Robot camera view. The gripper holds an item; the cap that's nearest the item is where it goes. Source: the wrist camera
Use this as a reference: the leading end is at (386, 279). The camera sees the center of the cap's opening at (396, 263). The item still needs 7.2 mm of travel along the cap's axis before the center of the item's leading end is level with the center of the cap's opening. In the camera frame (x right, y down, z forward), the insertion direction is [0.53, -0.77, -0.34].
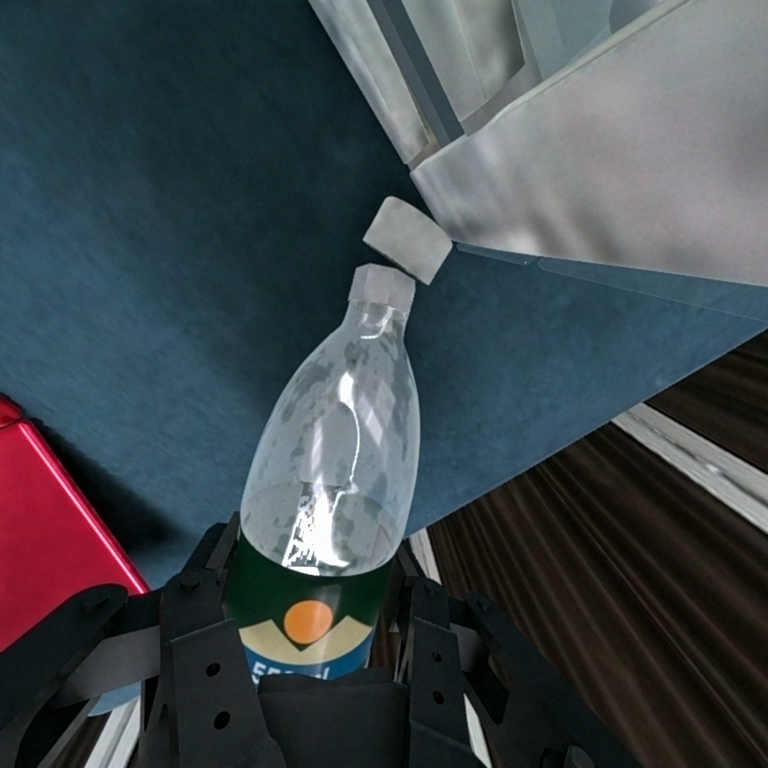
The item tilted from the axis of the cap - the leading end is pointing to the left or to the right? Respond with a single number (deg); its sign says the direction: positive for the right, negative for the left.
-16
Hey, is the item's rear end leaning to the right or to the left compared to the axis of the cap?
Right
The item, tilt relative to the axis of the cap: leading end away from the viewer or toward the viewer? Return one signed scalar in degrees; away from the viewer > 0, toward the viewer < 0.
22
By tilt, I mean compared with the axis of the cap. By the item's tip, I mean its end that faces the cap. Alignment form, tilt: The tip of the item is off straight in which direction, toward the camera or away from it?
The tip is off straight by 22° away from the camera.
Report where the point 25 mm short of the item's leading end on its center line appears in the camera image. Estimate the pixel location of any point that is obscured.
(371, 336)
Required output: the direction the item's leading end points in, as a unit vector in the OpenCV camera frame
[0.25, -0.97, -0.02]
